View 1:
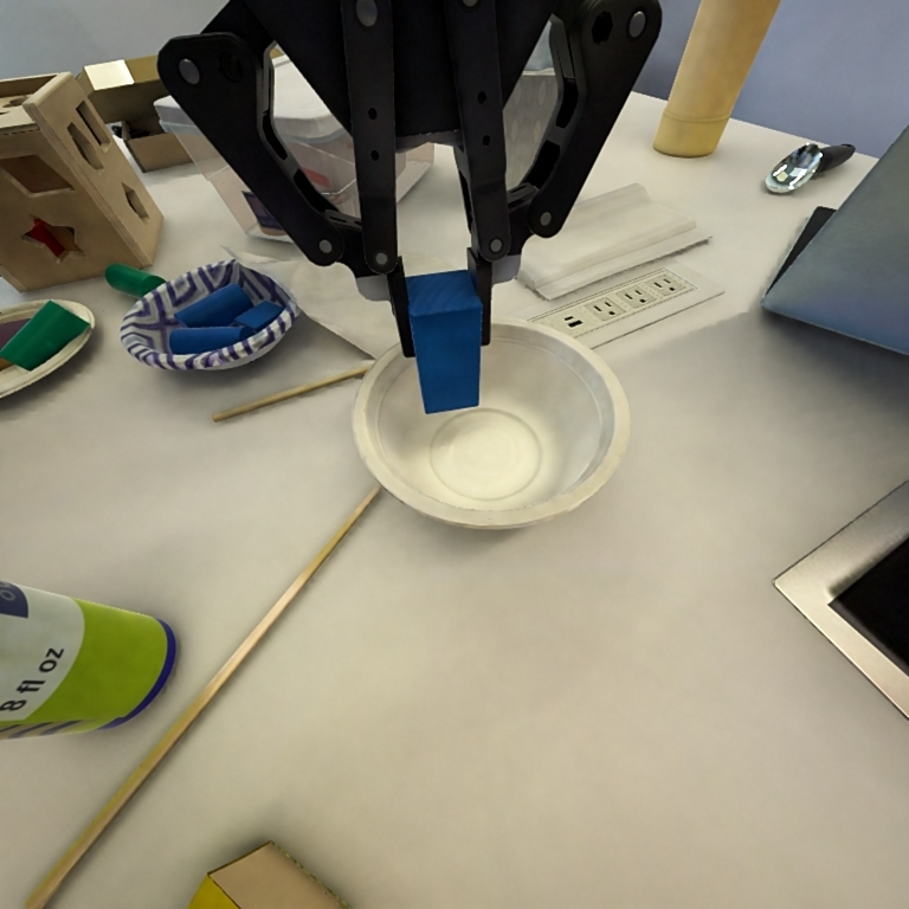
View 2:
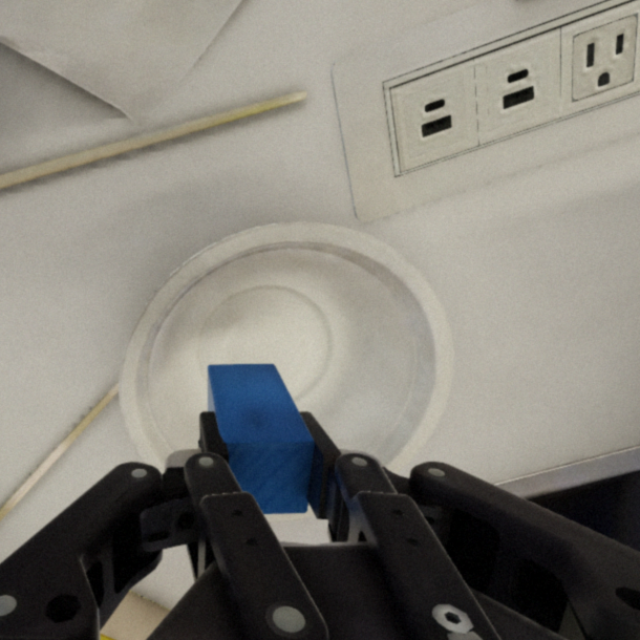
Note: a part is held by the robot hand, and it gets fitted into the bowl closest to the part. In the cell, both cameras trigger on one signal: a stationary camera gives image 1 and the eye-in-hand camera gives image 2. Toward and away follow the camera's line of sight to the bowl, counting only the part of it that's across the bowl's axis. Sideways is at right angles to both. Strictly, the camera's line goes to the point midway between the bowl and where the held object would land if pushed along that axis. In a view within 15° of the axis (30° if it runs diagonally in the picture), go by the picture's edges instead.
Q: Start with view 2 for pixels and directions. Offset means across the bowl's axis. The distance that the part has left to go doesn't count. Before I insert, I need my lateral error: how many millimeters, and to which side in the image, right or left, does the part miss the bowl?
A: 19.2 mm, left
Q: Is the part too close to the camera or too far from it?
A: Too close
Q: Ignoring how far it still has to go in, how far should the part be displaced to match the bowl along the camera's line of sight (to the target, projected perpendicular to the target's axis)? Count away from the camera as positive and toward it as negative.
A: +12.4 mm
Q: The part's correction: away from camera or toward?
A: Away from the camera.
